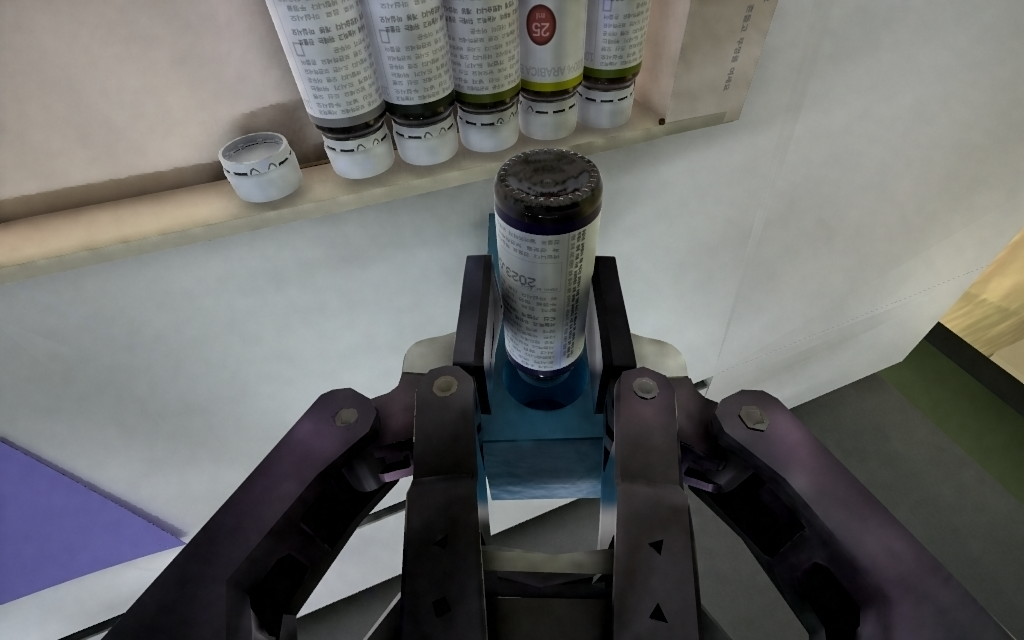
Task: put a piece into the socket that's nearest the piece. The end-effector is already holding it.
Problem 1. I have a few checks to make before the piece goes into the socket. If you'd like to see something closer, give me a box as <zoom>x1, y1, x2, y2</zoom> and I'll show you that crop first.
<zoom>390, 160, 750, 520</zoom>
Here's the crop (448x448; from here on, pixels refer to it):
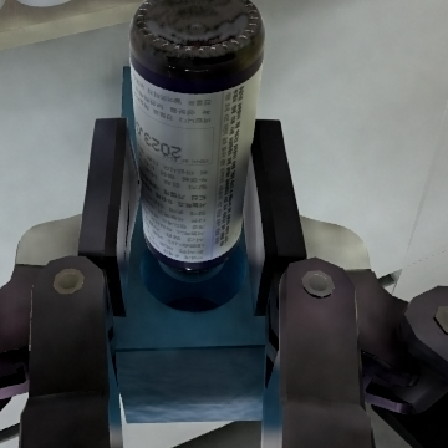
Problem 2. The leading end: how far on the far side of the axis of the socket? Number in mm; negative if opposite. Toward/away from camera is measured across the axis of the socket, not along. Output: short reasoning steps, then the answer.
Leading end at (191, 252), socket at (193, 265)
Gap along the axis ≈ 3.0 mm
Pushed straight in, it lands at (191, 259)
Its miss has a component of 5.8 px away from the camera
Scale that way ≈ 3.08 px/mm
Offset = 5.8 / 3.08 = 1.9 mm
Answer: 1.9
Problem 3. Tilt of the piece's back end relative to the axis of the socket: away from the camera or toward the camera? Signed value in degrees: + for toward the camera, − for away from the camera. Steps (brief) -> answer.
If it were straight, the piece would be seen about 36° from end-on
It's seen about 35° from end-on
Its back end leans 36 - 35 = 1° toward the camera, so its leading end points away from the camera
Answer: 1
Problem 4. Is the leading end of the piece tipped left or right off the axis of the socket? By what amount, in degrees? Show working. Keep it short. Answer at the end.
Leading end at (191, 252)
50 mm back along its center line: (194, 107)
If it were straight, that would be at (192, 104)
The difference has a component of 2.2 px right
At about 5.04 px/mm, that's 2.2 / 5.04 = 0.4 mm
Its back end leans asin(0.4 / 50) = 0° that way
Answer: 0 degrees
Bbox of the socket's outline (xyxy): [140, 224, 246, 312]
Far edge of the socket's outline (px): (193, 224)
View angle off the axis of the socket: 35 degrees
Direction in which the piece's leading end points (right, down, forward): [0.04, 0.65, 0.76]
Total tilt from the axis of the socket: 1 degree
